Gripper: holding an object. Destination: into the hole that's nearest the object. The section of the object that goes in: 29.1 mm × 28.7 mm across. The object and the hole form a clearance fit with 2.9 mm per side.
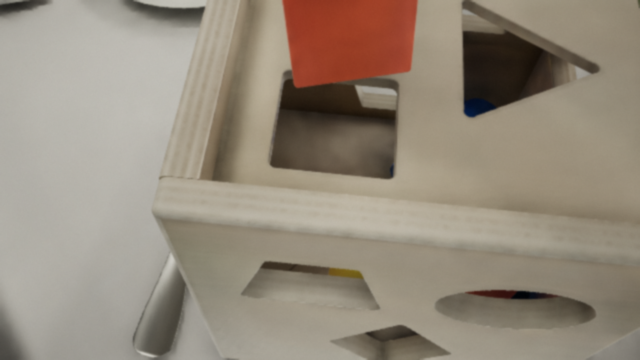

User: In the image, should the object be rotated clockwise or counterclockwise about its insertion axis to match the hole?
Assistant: clockwise

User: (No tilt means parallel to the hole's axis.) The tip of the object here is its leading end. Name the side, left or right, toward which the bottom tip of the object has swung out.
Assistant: right

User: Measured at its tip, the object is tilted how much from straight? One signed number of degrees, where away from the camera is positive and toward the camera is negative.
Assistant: -3.5°

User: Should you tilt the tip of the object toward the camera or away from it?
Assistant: away

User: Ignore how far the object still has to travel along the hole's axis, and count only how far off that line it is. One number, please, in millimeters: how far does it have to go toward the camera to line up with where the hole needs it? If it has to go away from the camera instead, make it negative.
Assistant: +7 mm

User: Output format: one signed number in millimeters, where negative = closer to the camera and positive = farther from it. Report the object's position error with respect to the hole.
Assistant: 7

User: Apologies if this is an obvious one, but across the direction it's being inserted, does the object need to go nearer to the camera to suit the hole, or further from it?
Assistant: nearer
